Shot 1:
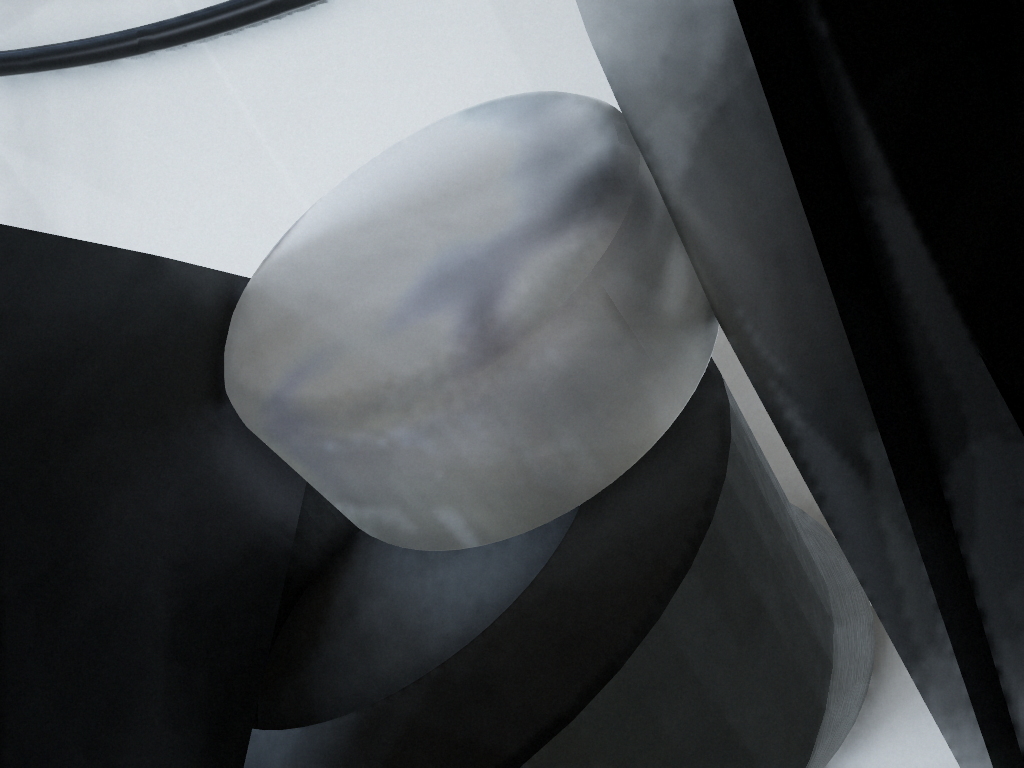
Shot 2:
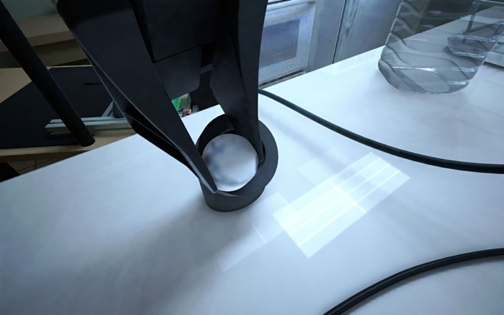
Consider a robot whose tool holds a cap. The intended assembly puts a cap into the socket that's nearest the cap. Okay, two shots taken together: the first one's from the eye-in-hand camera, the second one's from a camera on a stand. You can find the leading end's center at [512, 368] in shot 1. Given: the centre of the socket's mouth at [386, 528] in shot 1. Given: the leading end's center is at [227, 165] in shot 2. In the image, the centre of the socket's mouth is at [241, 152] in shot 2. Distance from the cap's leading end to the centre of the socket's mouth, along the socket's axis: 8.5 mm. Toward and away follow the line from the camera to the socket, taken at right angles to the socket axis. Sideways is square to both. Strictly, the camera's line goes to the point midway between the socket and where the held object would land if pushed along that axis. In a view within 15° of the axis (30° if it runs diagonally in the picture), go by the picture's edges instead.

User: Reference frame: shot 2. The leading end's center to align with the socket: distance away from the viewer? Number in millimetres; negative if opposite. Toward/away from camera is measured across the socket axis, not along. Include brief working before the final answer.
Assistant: Shot 2: leading end at [227, 165], socket at [241, 152]
Shot 1: leading end at [512, 368], socket at [386, 528]
Let g be the gap along the axis, d the offset away from shot 2's camera, and s the offset downward in shot 2
s ≈ 4.0 mm
In shot 2 it looks -14.8 mm out along the axis: 0.39 g + 0.92 d - 0.02 s = -14.8
In shot 1 it looks 4.1 mm out along the axis: 0.87 g + 0.26 d + 0.42 s = 4.1
Solving: g = 8.7 mm, d = -19.7 mm
Answer: +19.7
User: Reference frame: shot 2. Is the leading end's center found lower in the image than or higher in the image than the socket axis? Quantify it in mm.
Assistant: lower, 4.0 mm
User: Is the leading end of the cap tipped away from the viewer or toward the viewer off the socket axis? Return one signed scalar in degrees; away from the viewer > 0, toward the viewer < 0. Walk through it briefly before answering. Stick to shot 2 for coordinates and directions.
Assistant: Leading end at [227, 165]
10 mm back along its center line: [229, 161]
If it were straight, that would be at [231, 163]
The difference has a component of 0.2 px toward the viewer
At about 1.26 px/mm, that's 0.2 / 1.26 = 0.2 mm
Its tail end leans asin(0.2 / 10) = 1° that way, so its leading end points away from the viewer
Answer: +1
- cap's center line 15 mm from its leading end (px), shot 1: [429, 255]
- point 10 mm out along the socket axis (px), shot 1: [329, 459]
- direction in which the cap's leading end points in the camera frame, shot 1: [0.48, 0.64, 0.60]
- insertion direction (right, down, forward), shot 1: [0.49, 0.74, 0.45]
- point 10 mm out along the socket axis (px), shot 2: [245, 150]
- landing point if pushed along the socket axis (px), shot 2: [224, 167]
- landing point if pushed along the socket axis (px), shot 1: [554, 432]
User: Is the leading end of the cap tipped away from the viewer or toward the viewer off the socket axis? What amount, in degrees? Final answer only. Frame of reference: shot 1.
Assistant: away, 10°
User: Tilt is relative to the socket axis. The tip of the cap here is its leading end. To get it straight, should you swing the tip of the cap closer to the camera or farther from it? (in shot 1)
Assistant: closer
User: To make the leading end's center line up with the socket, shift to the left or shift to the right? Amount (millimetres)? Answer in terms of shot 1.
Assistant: left, 19.3 mm
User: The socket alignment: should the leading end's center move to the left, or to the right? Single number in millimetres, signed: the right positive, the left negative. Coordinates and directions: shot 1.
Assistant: -19.3
